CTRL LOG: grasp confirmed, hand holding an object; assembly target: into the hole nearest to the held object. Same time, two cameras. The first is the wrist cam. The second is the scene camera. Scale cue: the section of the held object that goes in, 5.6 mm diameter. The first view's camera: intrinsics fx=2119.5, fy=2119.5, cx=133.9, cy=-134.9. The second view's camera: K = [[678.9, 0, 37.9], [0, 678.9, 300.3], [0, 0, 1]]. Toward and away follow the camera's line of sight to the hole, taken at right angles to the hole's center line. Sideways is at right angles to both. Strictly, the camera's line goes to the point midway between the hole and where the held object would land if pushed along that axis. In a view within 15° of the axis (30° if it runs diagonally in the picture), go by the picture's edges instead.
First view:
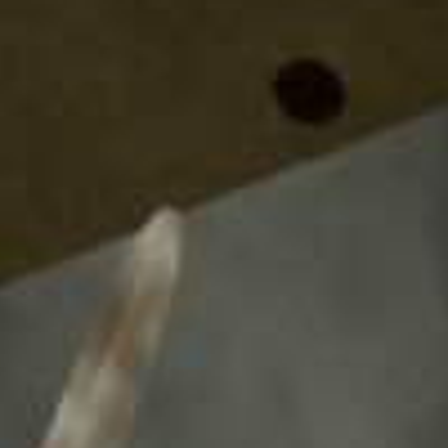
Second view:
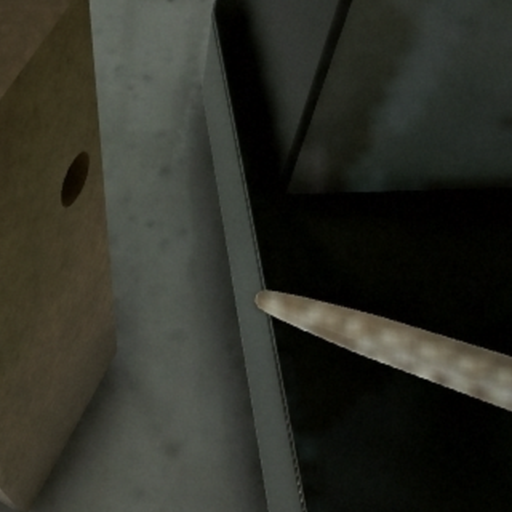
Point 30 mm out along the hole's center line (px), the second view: (274, 256)
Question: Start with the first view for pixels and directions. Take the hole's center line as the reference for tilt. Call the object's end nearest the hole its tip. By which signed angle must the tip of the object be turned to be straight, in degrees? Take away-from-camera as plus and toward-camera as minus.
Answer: -19°
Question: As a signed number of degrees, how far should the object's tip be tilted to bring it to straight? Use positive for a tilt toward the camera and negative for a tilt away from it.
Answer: +19°
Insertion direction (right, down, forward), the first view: [0.34, -0.38, 0.86]
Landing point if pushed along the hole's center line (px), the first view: (253, 82)
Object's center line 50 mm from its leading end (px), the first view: (95, 412)
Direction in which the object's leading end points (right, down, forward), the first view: [0.13, -0.15, 0.98]
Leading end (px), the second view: (257, 297)
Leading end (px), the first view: (169, 218)
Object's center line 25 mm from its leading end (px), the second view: (458, 365)
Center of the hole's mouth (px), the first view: (308, 92)
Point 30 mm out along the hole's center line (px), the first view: (230, 230)
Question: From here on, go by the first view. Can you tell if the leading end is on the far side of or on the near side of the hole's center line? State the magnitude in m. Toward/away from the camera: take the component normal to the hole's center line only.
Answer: Far side, 0.0028 m
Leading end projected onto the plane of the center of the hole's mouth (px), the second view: (66, 219)
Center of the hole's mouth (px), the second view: (75, 179)
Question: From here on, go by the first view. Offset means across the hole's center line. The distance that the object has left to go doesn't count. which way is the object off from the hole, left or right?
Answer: left
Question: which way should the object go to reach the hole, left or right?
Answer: right
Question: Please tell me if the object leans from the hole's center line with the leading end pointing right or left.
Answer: Left
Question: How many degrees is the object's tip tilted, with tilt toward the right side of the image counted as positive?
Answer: -4°
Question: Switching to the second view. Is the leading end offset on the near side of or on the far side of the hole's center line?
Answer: Far side
